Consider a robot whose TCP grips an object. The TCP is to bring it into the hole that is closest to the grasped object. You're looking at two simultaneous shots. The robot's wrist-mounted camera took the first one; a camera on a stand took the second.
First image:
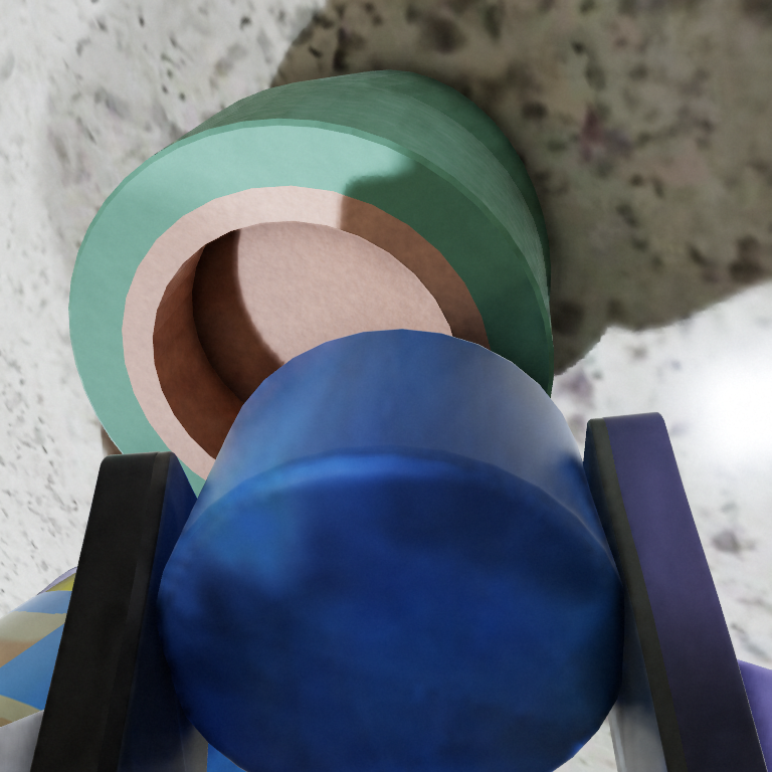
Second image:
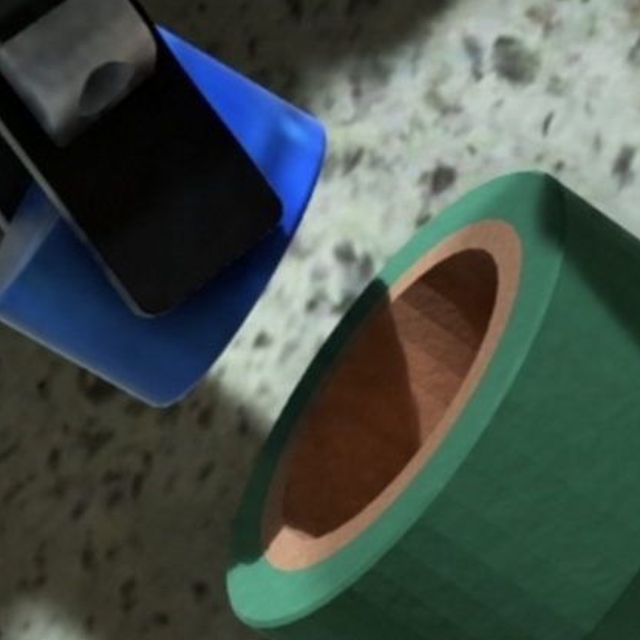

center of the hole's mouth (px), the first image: x=303, y=372
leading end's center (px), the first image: x=400, y=492
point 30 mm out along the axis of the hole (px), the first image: x=241, y=510
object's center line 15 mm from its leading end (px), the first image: x=395, y=575
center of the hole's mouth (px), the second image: x=388, y=392
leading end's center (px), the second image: x=244, y=267
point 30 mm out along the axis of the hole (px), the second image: x=196, y=261
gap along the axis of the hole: 20.0 mm
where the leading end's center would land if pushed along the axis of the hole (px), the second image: x=366, y=352
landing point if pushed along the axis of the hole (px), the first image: x=417, y=403
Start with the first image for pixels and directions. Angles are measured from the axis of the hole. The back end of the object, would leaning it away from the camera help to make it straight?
Yes
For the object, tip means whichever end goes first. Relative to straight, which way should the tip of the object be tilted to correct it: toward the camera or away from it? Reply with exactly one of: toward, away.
toward
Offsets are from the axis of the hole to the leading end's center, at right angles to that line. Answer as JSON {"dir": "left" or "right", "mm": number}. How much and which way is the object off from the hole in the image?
{"dir": "right", "mm": 16.2}
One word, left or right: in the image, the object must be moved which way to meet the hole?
left
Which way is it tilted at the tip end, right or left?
left
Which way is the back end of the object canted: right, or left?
It's canted right.
